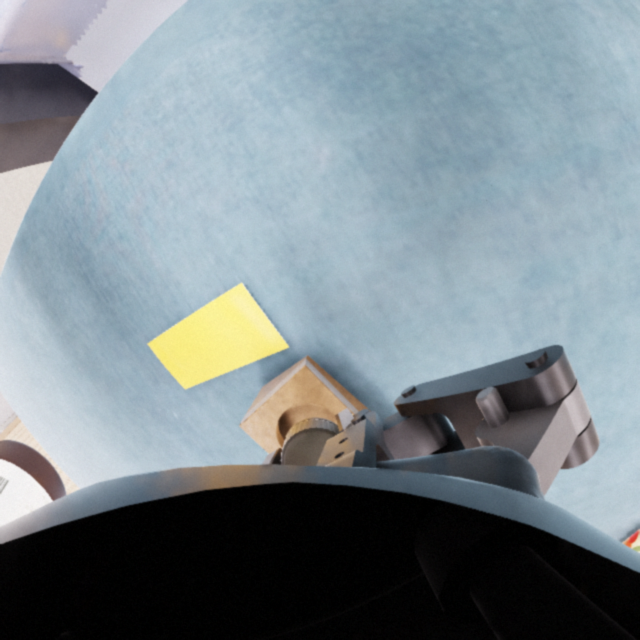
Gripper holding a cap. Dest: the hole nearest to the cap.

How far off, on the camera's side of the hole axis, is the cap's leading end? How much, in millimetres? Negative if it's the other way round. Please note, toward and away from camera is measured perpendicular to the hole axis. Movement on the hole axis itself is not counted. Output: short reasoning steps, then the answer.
Leading end at [317, 448], hole at [309, 433]
Gap along the axis ≈ 27.3 mm
Pushed straight in, it lands at [316, 426]
Its miss has a component of 7.1 px nearer to the camera
Scale that way ≈ 1.69 px/mm
Offset = 7.1 / 1.69 = 4.2 mm
So: +4.2
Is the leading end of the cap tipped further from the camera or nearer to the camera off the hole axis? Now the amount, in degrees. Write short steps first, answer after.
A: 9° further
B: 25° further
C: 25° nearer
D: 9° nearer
If it were straight, the cap would be seen about 26° from end-on
It's seen about 17° from end-on
Its back end leans 26 - 17 = 9° nearer to the camera, so its leading end points further from the camera
So: A
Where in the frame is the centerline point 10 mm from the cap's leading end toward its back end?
[317, 455]
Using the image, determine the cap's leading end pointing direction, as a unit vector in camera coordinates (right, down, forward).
[-0.02, 0.09, 1.00]
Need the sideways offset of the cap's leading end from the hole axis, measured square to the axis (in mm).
5.7
